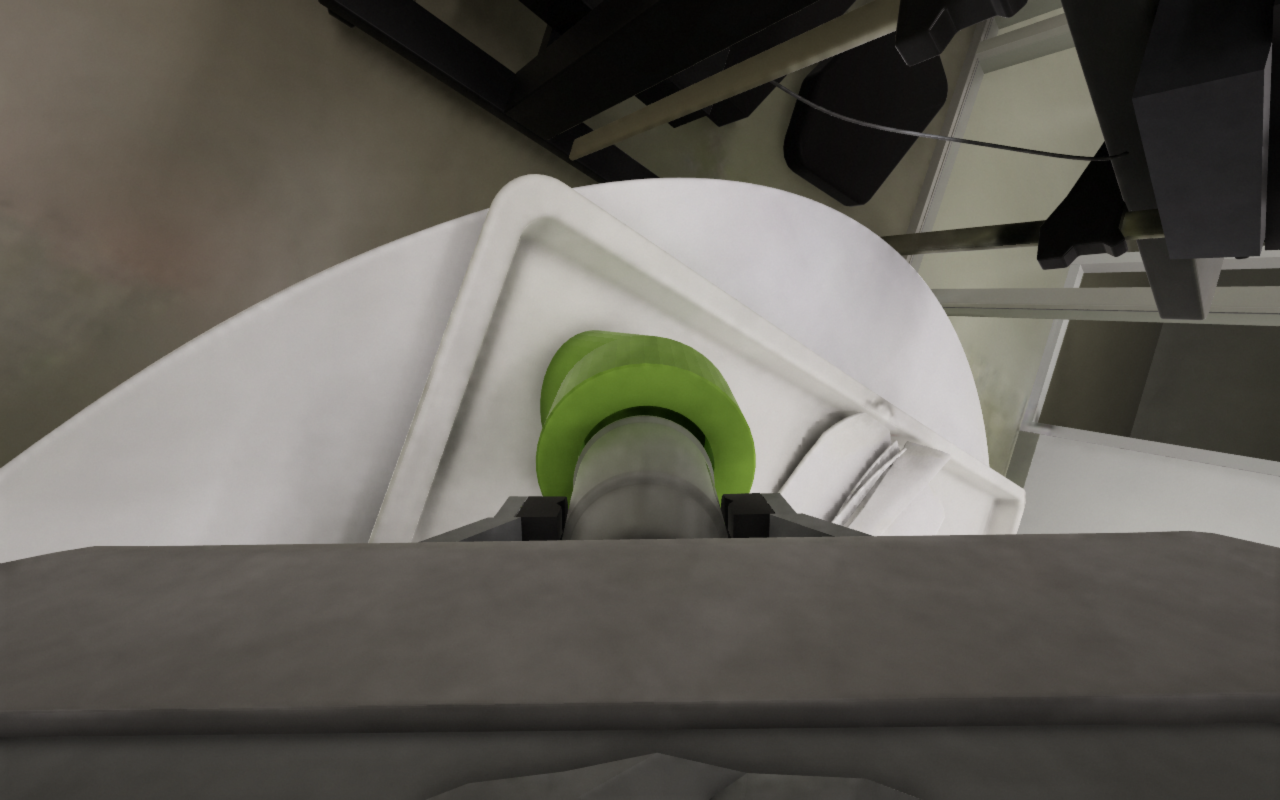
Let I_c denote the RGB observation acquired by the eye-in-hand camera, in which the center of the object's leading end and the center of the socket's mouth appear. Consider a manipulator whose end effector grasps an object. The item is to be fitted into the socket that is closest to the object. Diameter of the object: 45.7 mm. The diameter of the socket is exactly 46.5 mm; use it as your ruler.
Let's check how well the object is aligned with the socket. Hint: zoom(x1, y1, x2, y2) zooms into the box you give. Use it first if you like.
zoom(490, 340, 760, 610)
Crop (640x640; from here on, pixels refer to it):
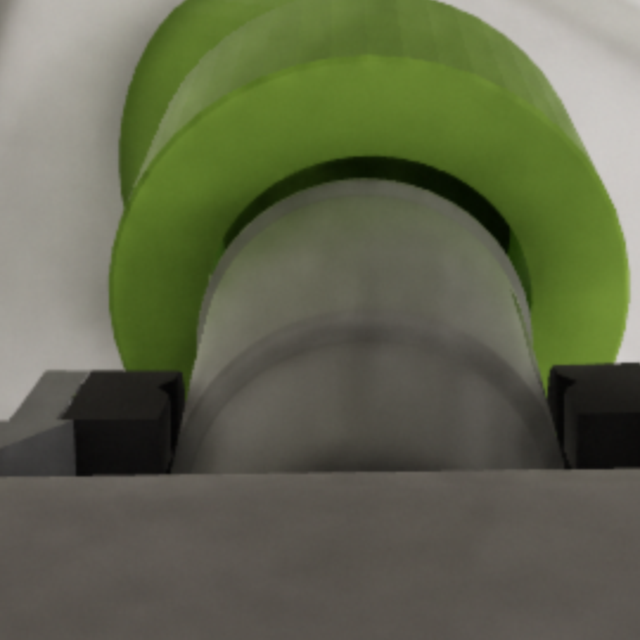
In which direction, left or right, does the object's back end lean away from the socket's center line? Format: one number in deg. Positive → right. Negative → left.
0
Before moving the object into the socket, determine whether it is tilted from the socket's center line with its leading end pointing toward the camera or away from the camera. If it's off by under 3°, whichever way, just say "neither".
Away
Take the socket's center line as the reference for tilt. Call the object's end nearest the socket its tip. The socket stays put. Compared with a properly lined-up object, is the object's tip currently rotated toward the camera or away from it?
The tip is rotated 12° away from the camera.
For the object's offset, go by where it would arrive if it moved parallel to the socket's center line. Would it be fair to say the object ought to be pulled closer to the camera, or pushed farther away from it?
pulled
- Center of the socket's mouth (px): (369, 306)
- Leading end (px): (364, 339)
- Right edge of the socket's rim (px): (532, 301)
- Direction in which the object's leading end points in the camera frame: [0.00, -0.16, 0.99]
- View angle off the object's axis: 18°
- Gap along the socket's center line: 6.9 mm
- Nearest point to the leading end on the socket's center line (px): (370, 331)
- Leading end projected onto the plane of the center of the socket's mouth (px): (363, 315)
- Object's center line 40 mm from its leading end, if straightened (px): (369, 529)
